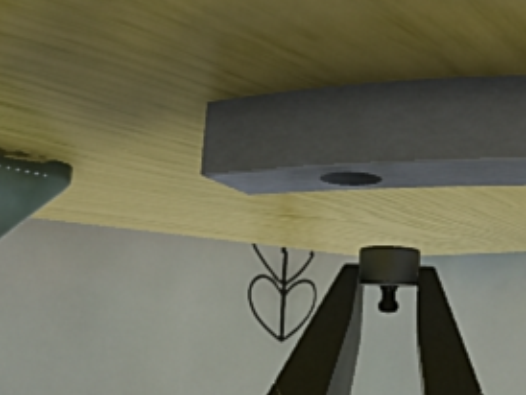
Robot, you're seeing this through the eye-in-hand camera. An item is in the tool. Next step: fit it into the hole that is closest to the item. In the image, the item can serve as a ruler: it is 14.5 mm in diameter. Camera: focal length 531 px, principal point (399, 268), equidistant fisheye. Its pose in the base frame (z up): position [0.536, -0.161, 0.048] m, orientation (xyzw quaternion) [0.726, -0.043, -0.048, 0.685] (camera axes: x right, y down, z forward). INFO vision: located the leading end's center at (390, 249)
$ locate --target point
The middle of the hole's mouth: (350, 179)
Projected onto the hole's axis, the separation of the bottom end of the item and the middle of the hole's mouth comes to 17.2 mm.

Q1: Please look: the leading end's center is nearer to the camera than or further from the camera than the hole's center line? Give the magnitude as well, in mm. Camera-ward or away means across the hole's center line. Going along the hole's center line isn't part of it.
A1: 2.1 mm nearer

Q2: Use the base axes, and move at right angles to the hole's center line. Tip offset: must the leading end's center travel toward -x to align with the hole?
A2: yes

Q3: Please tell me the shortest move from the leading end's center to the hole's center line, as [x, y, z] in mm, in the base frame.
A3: [-9.9, -0.3, 0.0]

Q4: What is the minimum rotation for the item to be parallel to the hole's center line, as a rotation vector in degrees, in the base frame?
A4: [2, 1, 0]
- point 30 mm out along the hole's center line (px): (348, 302)
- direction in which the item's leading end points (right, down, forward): [0.03, -1.00, 0.09]
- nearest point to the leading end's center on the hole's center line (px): (349, 249)
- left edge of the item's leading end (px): (359, 248)

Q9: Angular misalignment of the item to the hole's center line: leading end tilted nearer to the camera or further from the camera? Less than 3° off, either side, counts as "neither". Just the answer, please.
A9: neither

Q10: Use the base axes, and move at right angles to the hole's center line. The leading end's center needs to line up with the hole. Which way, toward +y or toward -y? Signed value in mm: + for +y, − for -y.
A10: -0.3
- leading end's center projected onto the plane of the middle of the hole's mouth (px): (391, 177)
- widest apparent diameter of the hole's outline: 63 px
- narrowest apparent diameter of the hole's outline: 14 px

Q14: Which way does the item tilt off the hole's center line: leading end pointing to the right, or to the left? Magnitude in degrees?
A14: 1° right

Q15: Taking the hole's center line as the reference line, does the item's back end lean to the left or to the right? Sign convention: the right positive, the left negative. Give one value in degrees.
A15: -1

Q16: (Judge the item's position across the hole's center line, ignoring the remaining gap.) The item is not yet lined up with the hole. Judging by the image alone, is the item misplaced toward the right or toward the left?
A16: Toward the right

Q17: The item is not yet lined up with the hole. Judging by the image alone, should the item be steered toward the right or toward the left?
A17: Toward the left
